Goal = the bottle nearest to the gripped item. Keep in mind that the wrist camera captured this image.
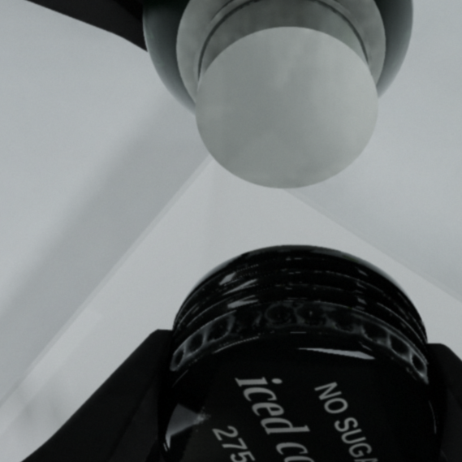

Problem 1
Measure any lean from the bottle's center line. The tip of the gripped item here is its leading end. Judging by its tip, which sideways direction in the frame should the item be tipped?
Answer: Left
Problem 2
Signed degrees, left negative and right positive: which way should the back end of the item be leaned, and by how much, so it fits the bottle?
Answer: +4°
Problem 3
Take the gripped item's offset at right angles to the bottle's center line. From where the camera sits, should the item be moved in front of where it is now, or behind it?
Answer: in front
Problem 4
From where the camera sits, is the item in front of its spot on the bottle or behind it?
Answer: behind
